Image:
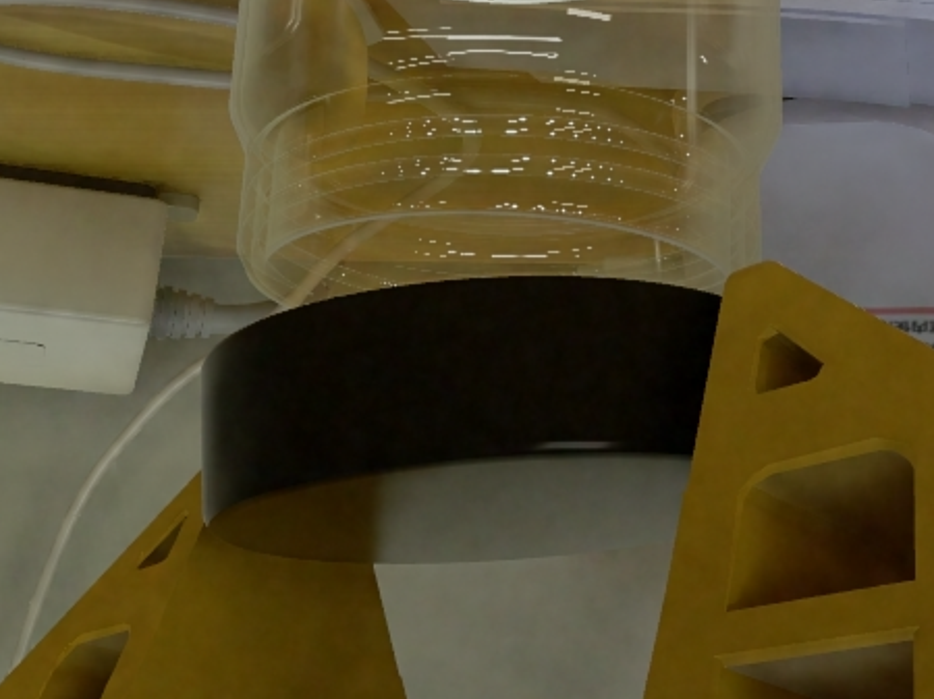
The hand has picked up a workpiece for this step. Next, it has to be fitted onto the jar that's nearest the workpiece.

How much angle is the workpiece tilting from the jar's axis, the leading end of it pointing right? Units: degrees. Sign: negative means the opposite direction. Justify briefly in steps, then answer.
Leading end at (489, 362)
10 mm back along its center line: (499, 476)
If it were straight, that would be at (484, 477)
The difference has a component of 14.8 px right
At about 11.87 px/mm, that's 14.8 / 11.87 = 1.2 mm
Its tail end leans asin(1.2 / 10) = 7° that way, so its leading end points left
=> -7

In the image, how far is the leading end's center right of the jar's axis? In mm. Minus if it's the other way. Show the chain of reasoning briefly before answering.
Leading end at (489, 362), jar at (493, 290)
Gap along the axis ≈ 6.5 mm
Pushed straight on, it lands at (492, 289)
Its miss has a component of 0.8 px left
Scale that way ≈ 11.37 px/mm
Offset = 0.8 / 11.37 = 0.1 mm
=> -0.1

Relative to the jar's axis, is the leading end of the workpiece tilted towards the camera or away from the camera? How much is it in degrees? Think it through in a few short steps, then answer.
Leading end at (489, 362)
10 mm back along its center line: (499, 476)
If it were straight, that would be at (484, 477)
The difference has a component of 1.0 px towards the camera
At about 1.66 px/mm, that's 1.0 / 1.66 = 0.6 mm
Its tail end leans asin(0.6 / 10) = 3° that way, so its leading end points away from the camera
=> away, 3°

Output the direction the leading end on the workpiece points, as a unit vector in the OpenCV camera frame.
[-0.06, -0.94, 0.34]

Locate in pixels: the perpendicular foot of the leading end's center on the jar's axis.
(490, 362)
